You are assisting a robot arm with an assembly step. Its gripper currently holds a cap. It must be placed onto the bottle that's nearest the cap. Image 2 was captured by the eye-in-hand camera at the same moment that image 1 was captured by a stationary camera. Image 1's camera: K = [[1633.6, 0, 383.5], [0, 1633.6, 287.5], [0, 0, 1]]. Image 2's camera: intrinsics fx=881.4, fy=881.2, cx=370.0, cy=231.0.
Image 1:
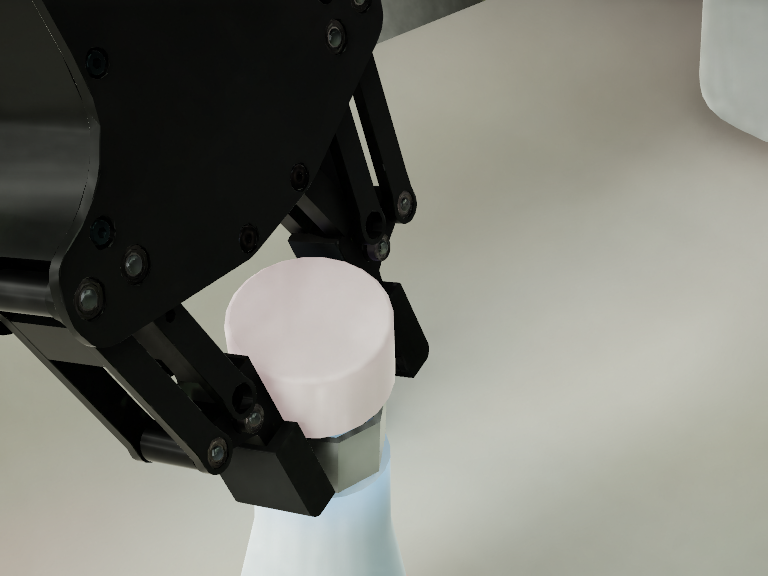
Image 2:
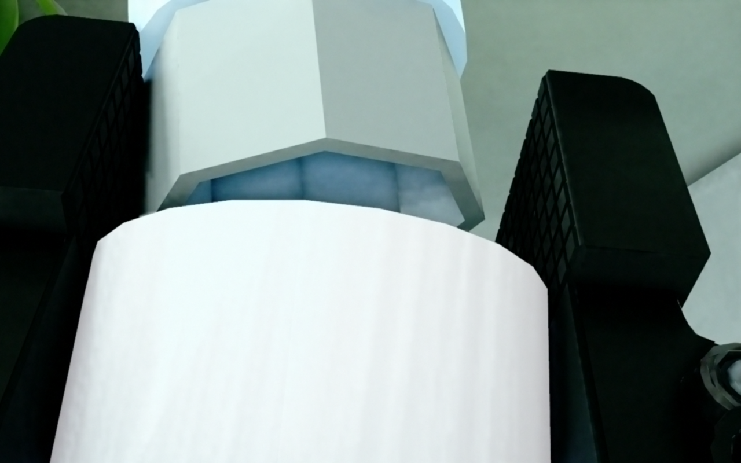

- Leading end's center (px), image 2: (320, 295)
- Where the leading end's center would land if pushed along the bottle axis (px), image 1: (314, 395)
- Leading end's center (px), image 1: (314, 372)
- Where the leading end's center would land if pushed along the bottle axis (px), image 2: (313, 219)
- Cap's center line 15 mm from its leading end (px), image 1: (309, 319)
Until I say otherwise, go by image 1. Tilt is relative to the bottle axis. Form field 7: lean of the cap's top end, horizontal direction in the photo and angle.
Left, 3°
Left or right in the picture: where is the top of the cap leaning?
Left
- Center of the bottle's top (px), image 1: (322, 397)
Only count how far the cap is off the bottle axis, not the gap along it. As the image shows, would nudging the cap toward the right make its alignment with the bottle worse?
No
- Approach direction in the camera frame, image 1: [-0.02, 0.78, 0.62]
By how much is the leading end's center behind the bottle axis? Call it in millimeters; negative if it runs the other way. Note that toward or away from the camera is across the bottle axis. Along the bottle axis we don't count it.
0.6
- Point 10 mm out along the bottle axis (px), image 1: (322, 357)
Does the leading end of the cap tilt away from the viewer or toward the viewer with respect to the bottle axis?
Away
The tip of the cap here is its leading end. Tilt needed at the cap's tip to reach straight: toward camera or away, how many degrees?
Toward, 10°
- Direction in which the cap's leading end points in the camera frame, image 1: [0.02, 0.67, 0.75]
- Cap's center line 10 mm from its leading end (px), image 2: (307, 446)
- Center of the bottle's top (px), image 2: (317, 228)
